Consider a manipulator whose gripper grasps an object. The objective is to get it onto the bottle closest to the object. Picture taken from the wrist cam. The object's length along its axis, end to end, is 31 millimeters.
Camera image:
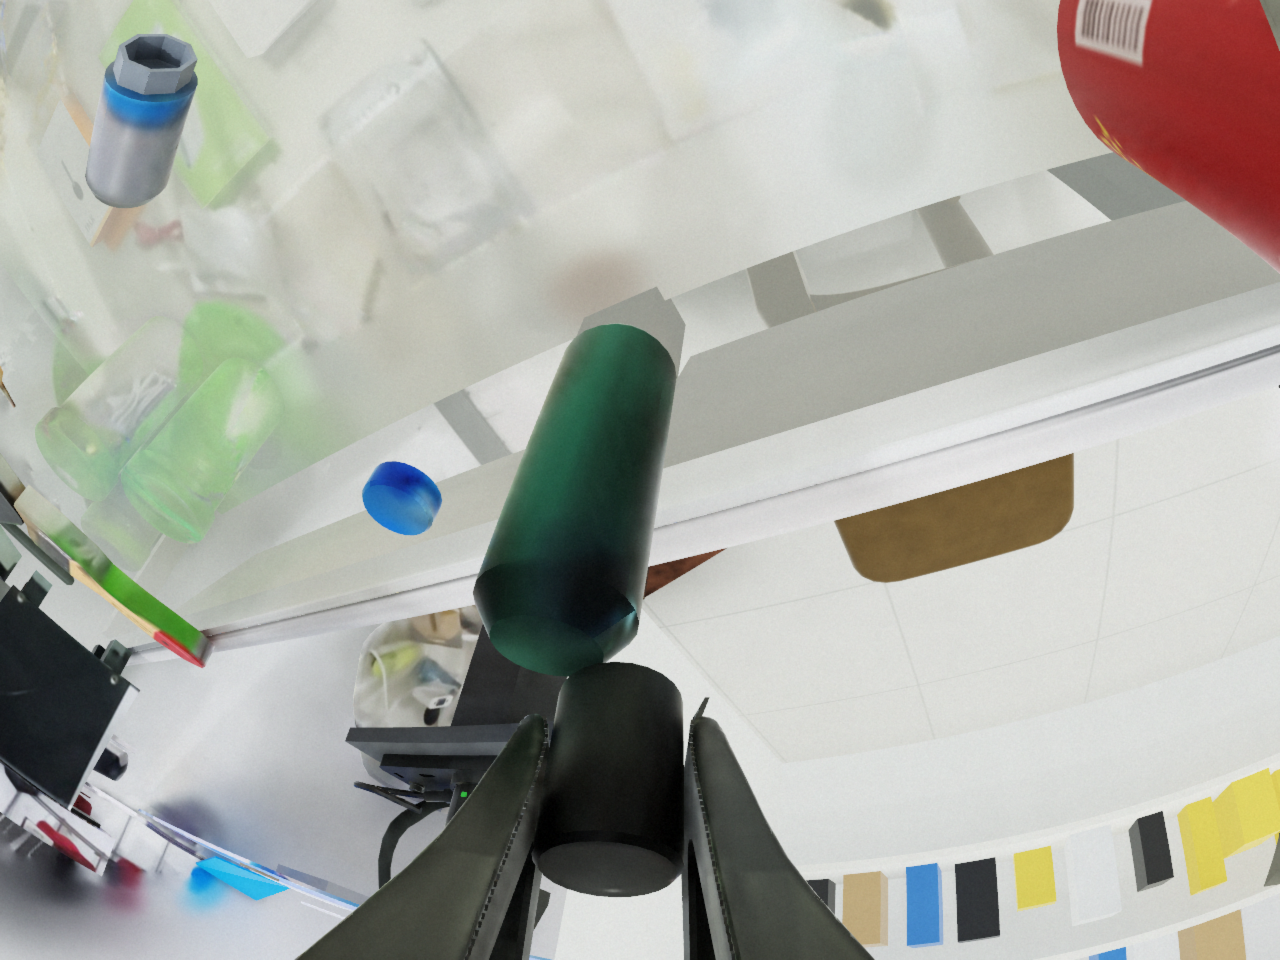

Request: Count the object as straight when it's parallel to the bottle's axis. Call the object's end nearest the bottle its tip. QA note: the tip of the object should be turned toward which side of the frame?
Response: Right
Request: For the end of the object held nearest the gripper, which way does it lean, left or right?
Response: right
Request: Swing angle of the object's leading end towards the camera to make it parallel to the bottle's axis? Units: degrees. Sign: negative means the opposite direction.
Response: 15
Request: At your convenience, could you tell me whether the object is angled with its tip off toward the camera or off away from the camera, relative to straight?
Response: Away
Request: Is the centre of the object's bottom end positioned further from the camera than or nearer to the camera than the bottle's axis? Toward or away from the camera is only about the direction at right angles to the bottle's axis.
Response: Further
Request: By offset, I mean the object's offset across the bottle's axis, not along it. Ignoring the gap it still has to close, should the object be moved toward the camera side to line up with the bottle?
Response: Yes
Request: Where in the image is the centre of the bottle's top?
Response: [545, 648]
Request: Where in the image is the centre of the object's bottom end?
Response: [620, 704]
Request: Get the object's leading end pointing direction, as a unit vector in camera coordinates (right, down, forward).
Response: [0.04, -0.49, 0.87]
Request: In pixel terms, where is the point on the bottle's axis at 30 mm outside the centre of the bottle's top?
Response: [502, 825]
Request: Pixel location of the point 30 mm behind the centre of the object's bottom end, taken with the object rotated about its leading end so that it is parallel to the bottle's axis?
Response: [591, 876]
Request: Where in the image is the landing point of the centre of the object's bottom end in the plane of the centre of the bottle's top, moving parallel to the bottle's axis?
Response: [623, 685]
